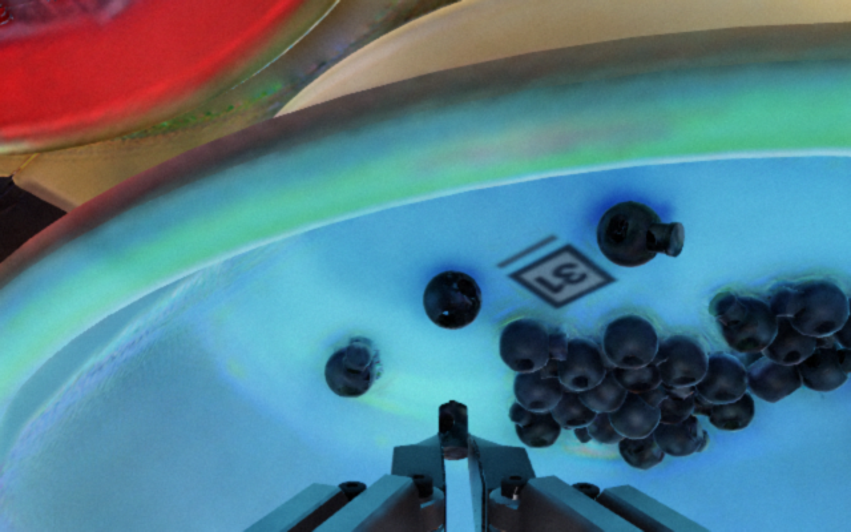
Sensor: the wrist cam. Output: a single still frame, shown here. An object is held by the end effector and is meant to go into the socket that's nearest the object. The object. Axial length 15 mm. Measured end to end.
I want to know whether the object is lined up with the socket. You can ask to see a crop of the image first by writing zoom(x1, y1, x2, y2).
zoom(400, 310, 590, 500)
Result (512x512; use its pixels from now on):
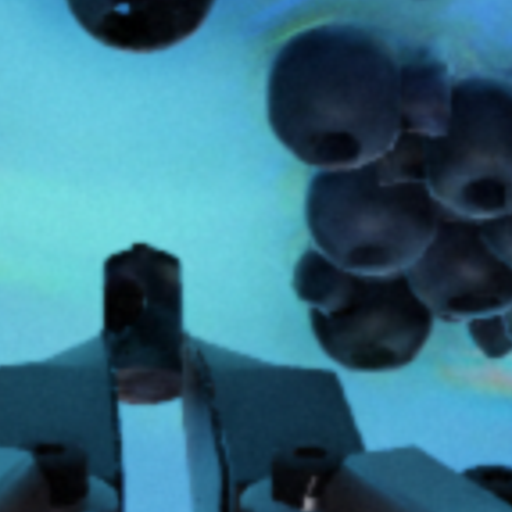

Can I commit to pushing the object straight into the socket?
Yes. It's lined up and straight, so guide it straight in.
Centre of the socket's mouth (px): [141, 25]
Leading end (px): [141, 247]
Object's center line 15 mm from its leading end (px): [144, 382]
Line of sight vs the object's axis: 62.8°
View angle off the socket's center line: 56.8°
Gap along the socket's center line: 27.6 mm
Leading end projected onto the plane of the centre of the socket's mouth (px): [138, 25]
